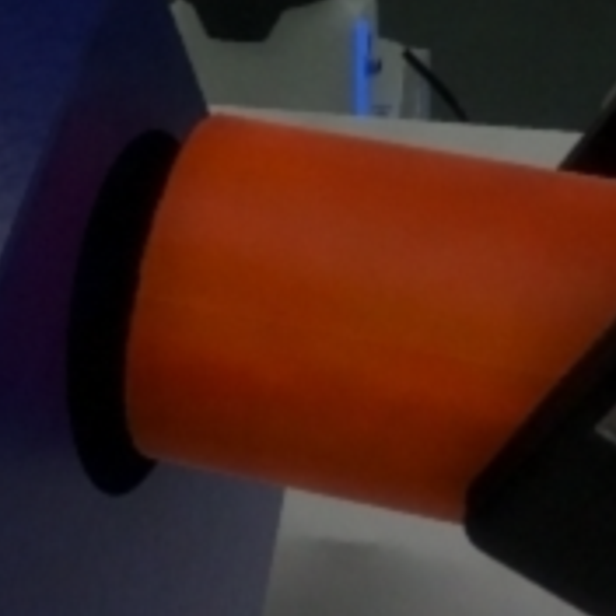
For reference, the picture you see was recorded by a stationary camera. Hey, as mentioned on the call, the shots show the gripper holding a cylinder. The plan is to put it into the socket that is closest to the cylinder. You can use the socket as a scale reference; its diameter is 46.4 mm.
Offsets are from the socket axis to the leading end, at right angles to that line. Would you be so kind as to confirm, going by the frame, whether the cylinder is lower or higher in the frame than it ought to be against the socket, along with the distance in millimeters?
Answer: Higher, 3.9 mm
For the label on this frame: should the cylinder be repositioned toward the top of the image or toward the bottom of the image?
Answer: Bottom
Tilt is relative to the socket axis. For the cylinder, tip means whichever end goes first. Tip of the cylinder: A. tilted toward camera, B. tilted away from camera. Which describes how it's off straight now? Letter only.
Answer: A
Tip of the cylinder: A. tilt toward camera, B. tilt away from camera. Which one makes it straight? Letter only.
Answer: B
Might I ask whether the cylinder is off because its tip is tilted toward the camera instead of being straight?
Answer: Yes
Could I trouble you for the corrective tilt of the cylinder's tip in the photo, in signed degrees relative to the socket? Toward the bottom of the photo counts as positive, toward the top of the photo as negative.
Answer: +6°
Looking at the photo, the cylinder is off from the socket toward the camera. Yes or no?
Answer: No
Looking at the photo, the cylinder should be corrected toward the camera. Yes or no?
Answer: Yes
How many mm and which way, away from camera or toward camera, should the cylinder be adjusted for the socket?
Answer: 3.2 mm toward the camera.
